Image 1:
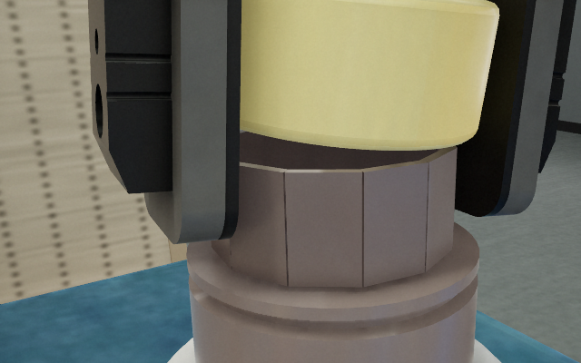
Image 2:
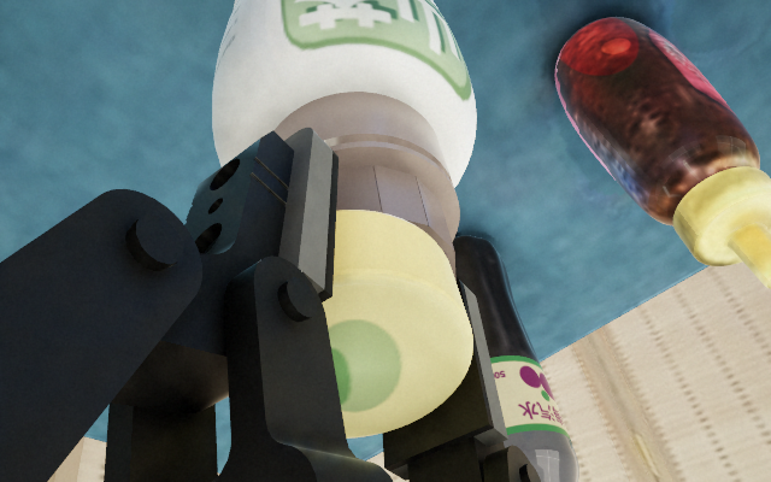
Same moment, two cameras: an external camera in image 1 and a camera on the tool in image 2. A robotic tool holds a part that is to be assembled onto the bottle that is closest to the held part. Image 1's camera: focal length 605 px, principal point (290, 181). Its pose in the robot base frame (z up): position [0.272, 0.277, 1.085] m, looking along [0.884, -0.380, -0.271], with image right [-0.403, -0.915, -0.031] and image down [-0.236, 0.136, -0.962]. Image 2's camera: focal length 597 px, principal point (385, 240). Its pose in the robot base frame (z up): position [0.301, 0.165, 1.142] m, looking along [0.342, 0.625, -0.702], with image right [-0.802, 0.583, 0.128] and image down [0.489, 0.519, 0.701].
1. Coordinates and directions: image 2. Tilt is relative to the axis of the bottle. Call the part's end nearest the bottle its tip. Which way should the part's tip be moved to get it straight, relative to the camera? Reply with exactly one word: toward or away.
toward
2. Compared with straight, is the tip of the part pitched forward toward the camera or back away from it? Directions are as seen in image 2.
The tip is pitched back away from the camera.
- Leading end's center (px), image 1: (334, 117)
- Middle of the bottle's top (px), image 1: (329, 141)
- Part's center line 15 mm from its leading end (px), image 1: (346, 10)
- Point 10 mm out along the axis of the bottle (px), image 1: (328, 68)
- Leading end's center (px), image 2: (346, 294)
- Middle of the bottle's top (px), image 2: (369, 281)
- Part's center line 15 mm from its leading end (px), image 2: (353, 355)
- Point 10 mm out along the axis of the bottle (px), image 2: (375, 323)
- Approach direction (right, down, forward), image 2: [-0.13, -0.70, 0.70]
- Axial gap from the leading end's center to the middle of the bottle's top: 0.3 cm
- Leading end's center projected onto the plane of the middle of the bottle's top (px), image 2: (345, 284)
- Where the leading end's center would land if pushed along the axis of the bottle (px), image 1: (334, 135)
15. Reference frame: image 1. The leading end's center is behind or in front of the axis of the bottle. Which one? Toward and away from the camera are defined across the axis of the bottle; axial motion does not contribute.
Behind
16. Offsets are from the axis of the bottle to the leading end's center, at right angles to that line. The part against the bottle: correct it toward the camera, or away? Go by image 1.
toward the camera
